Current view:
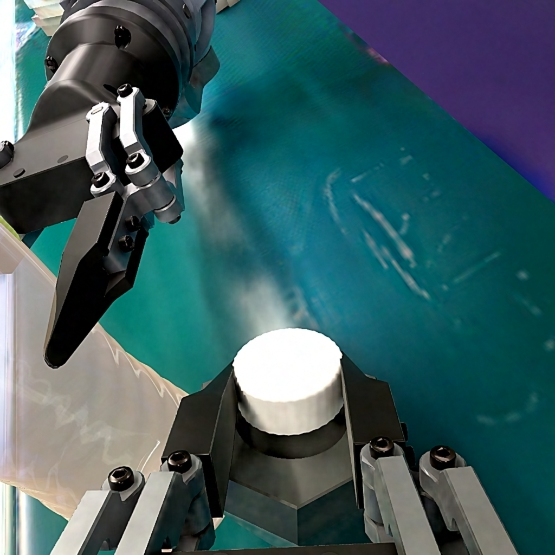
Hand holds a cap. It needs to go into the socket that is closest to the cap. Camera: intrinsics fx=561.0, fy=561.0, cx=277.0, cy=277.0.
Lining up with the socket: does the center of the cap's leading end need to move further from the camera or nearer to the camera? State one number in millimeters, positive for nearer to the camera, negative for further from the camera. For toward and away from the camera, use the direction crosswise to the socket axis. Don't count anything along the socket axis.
1.9

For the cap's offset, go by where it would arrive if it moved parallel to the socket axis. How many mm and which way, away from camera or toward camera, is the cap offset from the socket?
1.9 mm away from the camera.

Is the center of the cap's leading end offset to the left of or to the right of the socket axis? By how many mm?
right, 0.1 mm

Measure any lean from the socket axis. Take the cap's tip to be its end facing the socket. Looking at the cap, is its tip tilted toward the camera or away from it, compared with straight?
away

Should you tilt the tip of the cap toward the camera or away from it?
toward
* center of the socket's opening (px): (291, 415)
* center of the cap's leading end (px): (291, 394)
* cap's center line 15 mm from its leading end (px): (286, 360)
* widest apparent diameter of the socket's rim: 114 px
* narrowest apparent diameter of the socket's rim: 80 px
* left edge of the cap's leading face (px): (237, 398)
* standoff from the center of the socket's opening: 7.5 mm
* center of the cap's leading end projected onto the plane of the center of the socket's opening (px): (291, 411)
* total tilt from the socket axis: 5.0°
